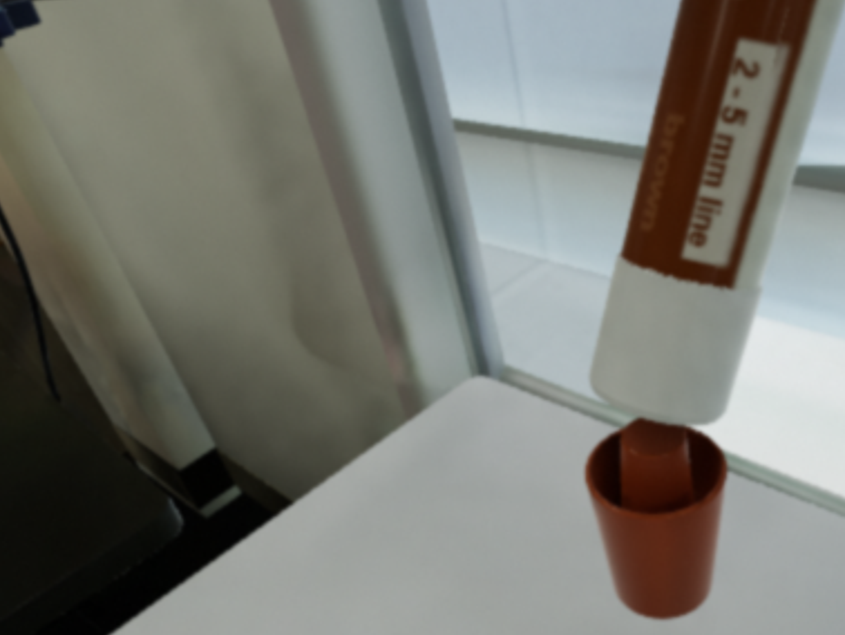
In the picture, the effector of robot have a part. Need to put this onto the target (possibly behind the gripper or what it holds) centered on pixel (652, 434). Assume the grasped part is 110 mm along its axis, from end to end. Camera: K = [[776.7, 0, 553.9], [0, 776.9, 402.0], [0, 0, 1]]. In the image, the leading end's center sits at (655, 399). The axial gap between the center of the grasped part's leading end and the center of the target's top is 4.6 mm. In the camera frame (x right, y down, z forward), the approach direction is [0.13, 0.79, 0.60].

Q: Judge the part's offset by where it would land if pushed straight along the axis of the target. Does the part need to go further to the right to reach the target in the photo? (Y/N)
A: N
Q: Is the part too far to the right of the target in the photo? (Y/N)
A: Y
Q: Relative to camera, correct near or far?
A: Near
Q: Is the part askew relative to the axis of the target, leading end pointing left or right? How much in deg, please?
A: 17° left
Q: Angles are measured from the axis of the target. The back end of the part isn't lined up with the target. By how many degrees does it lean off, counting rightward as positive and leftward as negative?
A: +17°
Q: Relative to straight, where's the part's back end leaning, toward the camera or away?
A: It's leaning away from the camera.
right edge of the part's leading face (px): (724, 414)
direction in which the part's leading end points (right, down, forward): [-0.20, 0.92, 0.34]
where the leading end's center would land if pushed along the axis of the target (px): (657, 427)
